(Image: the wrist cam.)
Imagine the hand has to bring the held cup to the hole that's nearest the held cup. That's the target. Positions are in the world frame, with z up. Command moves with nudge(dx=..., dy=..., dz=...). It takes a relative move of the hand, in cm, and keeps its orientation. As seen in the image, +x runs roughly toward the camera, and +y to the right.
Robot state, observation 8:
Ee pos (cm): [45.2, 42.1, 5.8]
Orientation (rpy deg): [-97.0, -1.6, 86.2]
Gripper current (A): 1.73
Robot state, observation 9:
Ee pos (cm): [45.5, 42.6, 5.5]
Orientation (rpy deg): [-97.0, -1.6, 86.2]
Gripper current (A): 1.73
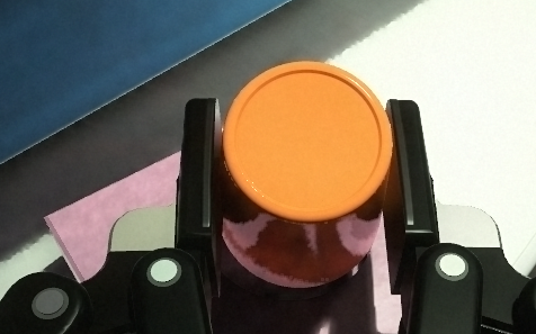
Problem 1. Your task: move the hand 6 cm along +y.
nudge(dx=0.0, dy=6.0, dz=0.0)
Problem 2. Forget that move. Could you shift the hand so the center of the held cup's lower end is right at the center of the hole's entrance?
nudge(dx=-0.1, dy=-0.2, dz=-0.8)
